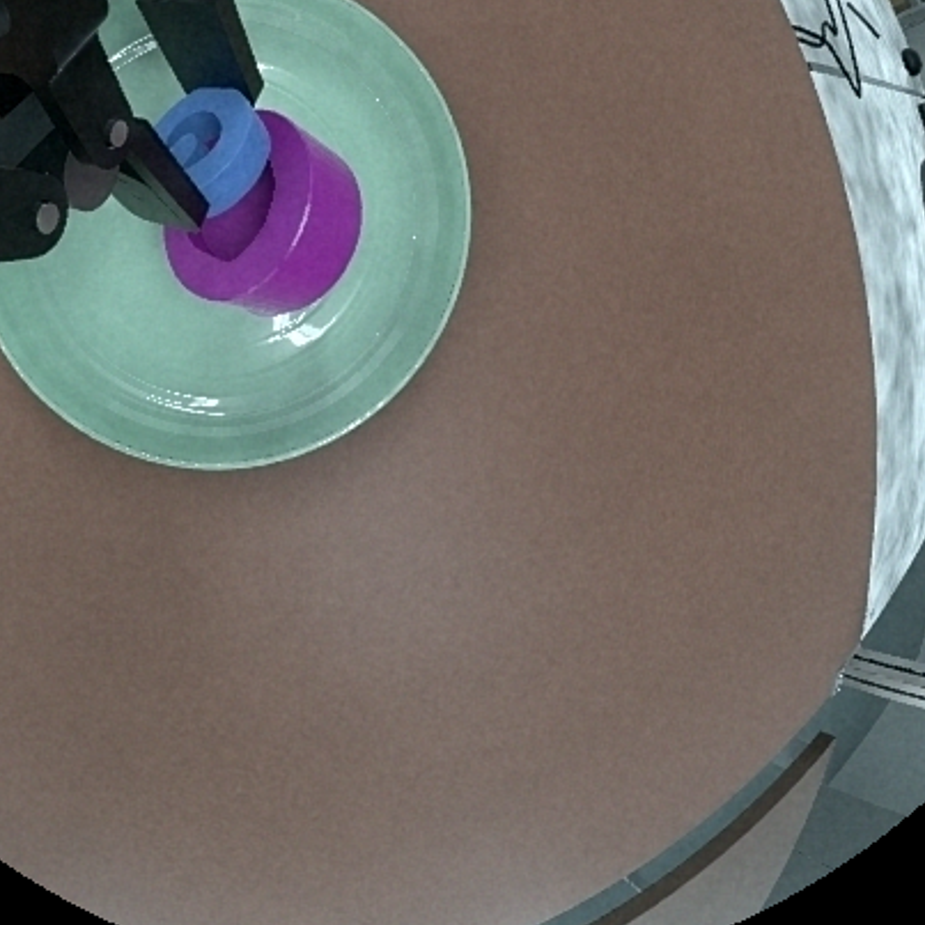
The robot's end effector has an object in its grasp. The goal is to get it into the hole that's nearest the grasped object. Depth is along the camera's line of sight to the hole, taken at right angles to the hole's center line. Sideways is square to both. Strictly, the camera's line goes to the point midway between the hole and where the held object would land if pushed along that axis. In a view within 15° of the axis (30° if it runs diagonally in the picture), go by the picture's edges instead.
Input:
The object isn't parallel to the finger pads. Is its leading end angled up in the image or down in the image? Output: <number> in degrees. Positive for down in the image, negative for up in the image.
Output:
0

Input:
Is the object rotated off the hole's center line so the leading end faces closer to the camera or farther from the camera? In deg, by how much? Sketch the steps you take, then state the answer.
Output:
Leading end at (217, 161)
10 mm back along its center line: (199, 140)
If it were straight, that would be at (191, 147)
The difference has a component of 2.4 px closer to the camera
At about 2.4 px/mm, that's 2.4 / 2.4 = 1.0 mm
Its rear end leans asin(1.0 / 10) = 6° that way, so its leading end points farther from the camera
=> 6 degrees farther

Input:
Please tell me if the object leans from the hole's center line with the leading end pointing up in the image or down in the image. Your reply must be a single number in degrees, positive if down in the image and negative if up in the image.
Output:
14
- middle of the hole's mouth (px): (228, 200)
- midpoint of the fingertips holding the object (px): (199, 150)
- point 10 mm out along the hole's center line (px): (203, 188)
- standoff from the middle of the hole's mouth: 7.6 mm
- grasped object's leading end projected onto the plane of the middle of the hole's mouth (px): (236, 171)
